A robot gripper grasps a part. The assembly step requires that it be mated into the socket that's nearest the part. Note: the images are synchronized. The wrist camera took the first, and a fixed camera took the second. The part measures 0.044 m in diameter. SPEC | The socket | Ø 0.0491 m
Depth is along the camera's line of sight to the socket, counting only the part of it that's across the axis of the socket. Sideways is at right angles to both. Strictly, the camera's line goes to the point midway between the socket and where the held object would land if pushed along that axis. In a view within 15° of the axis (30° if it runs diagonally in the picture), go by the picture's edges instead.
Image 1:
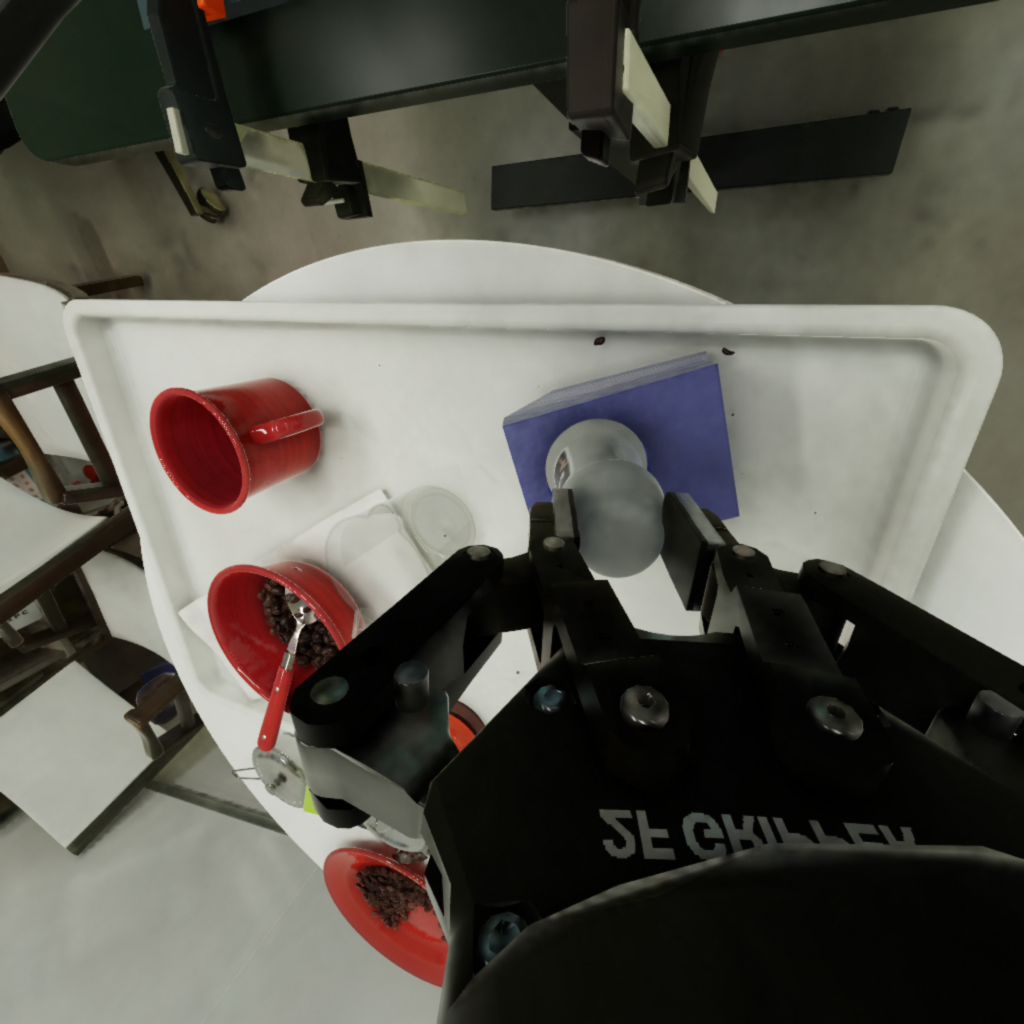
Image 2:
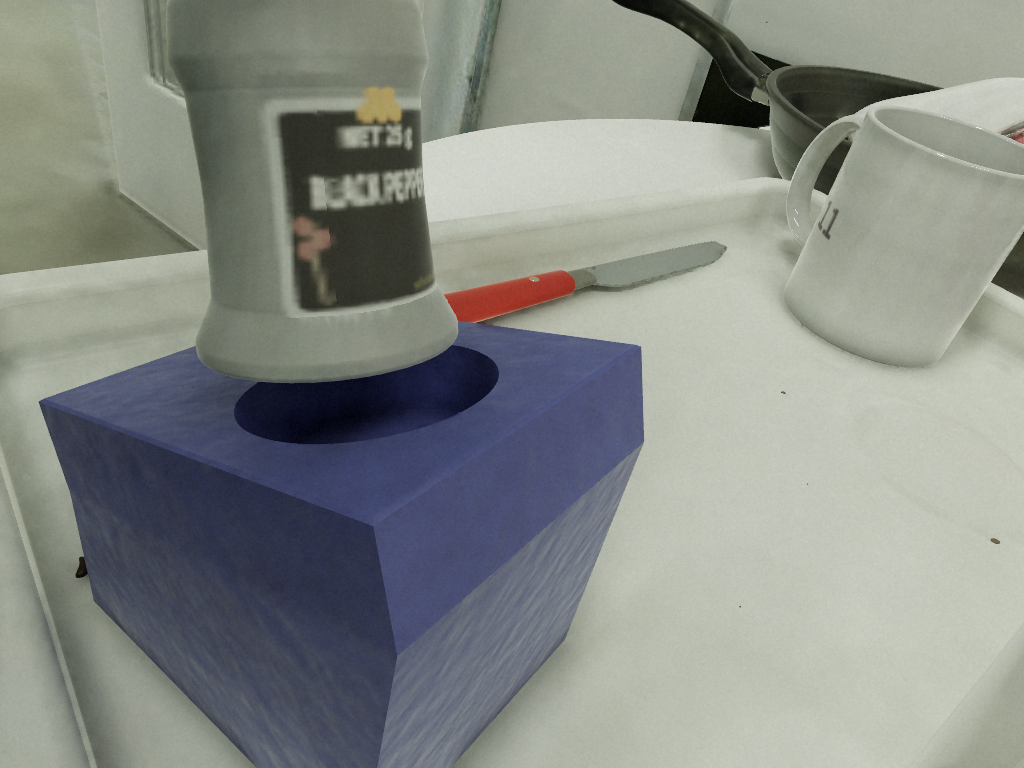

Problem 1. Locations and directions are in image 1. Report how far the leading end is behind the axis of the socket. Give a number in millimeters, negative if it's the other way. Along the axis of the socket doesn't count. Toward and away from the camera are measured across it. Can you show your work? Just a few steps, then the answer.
Image 1: leading end at (595,467), socket at (597,474)
Image 2: leading end at (332,342), socket at (369,385)
Let g be the gap along the axis, d the offset away from image 1's camera, and s the offset to the right in image 1
s ≈ 0.5 mm
In image 1 it looks -3.5 mm out along the axis: 0.32 g + 0.95 d = -3.5
In image 2 it looks 8.5 mm out along the axis: 0.94 g + 0.27 d + 0.21 s = 8.5
Solving: g = 11.1 mm, d = -7.4 mm
So: -7.4
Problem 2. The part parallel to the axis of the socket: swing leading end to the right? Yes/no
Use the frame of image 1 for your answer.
no
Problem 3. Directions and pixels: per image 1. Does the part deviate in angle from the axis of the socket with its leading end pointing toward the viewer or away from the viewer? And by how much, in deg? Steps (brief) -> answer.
Leading end at (595,467)
50 mm back along its center line: (611,516)
If it were straight, that would be at (615,506)
The difference has a component of 7.4 px away from the viewer
At about 2.63 px/mm, that's 7.4 / 2.63 = 2.8 mm
Its tail end leans asin(2.8 / 50) = 3° that way, so its leading end points toward the viewer
So: 3° toward
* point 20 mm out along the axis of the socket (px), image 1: (604,488)
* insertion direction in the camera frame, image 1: [0.02, -0.36, 0.93]
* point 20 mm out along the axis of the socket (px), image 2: (351,282)
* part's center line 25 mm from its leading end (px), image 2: (317,196)
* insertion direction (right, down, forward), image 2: [0.09, 0.93, 0.37]
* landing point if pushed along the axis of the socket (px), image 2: (343,400)
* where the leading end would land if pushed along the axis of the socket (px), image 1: (592,460)
